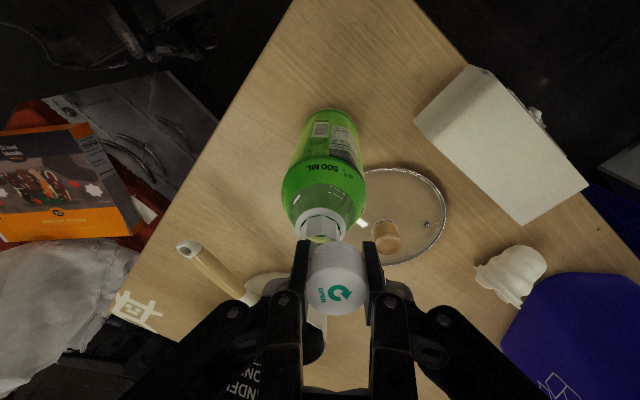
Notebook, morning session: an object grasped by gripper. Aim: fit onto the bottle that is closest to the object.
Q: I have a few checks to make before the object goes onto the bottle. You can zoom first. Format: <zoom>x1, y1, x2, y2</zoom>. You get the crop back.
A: <zoom>290, 190, 420, 320</zoom>
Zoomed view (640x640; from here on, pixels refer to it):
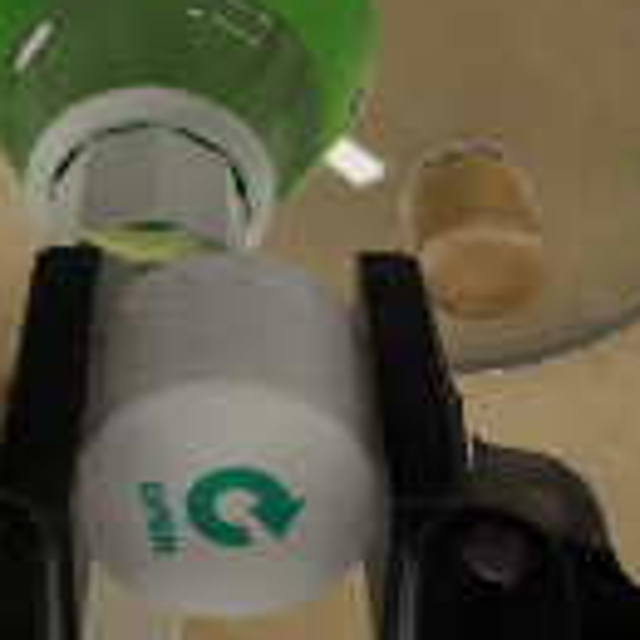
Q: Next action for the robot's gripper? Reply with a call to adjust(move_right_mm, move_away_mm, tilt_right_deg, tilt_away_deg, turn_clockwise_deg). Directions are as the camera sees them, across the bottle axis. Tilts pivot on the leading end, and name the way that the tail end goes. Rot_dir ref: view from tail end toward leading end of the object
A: adjust(-10.0, 4.1, 0, 6, 0)
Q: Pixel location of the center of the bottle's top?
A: (141, 292)
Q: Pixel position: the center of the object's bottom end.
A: (226, 365)
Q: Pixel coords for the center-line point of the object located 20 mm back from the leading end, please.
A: (226, 503)
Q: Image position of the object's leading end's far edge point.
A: (218, 471)
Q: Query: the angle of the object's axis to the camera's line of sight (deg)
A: 39.1°
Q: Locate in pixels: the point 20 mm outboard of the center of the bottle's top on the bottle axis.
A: (129, 421)
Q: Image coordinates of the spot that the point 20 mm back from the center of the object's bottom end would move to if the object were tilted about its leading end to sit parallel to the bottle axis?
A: (224, 520)
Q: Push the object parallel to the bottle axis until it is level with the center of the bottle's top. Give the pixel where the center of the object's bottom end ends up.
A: (228, 271)
